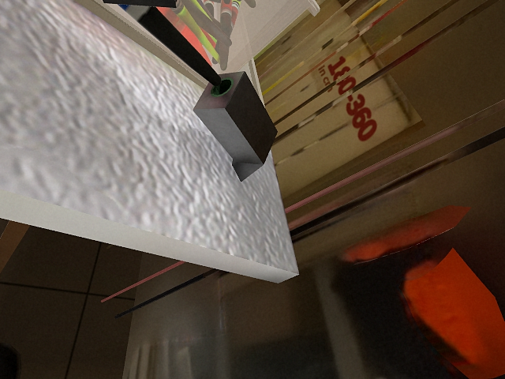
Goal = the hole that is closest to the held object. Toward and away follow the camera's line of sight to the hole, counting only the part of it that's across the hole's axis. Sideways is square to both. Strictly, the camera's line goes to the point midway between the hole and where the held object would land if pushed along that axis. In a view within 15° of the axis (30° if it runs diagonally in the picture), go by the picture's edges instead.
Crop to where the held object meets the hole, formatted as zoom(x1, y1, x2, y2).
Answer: zoom(170, 10, 280, 120)
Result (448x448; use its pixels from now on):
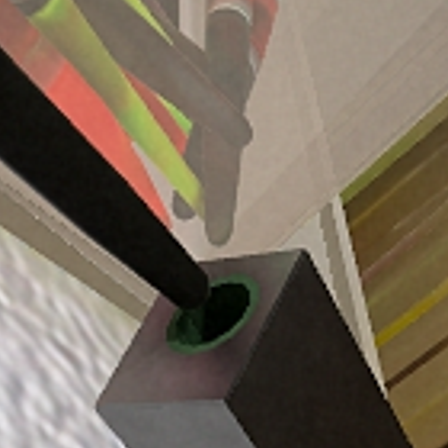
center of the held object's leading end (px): [201, 299]
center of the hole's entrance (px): [212, 313]
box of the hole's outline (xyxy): [174, 281, 250, 346]
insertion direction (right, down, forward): [0.42, 0.49, 0.76]
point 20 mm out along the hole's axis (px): [118, 169]
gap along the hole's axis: 0.8 mm
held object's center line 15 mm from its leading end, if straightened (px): [133, 194]
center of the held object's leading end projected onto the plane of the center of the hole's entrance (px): [204, 304]
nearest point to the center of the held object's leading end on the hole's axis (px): [209, 309]
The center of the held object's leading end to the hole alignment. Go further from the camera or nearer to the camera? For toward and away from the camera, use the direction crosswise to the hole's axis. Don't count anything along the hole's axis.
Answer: nearer
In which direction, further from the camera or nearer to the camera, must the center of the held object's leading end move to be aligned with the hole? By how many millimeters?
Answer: nearer, 2.9 mm
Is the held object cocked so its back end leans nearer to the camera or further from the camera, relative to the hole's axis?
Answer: further
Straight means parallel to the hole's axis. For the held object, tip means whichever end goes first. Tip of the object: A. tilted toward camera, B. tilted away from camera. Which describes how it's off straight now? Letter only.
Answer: A
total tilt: 16°
